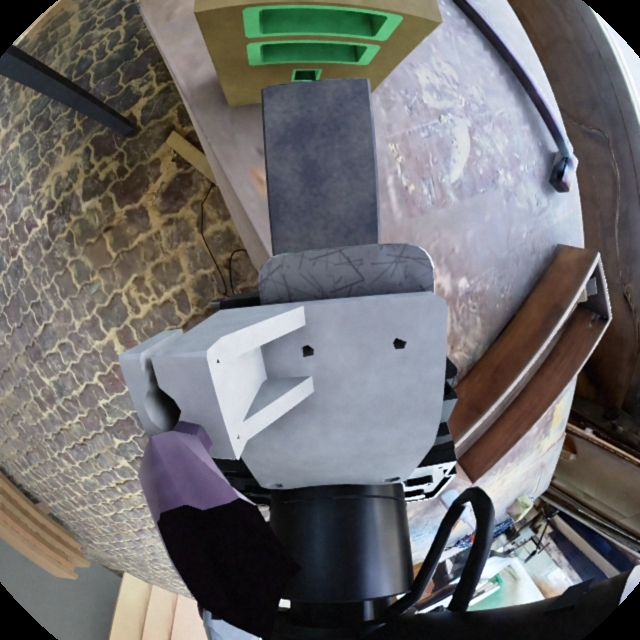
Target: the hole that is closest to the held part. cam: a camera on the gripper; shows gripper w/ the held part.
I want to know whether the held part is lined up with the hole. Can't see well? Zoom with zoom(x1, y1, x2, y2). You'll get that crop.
zoom(110, 0, 470, 360)
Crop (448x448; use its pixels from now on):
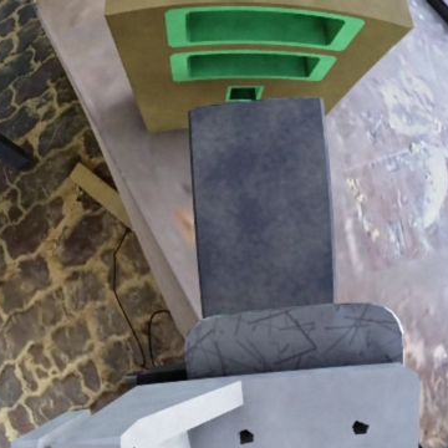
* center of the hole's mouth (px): (252, 64)
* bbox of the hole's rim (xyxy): [186, 55, 321, 78]
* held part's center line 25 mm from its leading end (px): (259, 155)
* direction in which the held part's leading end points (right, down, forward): [-0.06, -0.93, -0.36]
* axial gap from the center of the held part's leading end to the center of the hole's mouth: 25 mm
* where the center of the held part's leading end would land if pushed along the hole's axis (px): (252, 65)
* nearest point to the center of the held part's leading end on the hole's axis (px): (256, 107)
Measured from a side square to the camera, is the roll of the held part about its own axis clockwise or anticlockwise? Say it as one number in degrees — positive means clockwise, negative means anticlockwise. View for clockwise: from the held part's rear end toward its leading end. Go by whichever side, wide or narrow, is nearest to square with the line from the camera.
-4
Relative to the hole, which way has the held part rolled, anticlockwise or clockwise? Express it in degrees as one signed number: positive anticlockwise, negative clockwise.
14
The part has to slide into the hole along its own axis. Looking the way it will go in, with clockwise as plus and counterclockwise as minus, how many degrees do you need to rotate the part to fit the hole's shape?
+14°
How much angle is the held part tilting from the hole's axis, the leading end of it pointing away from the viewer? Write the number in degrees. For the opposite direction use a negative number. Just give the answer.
0
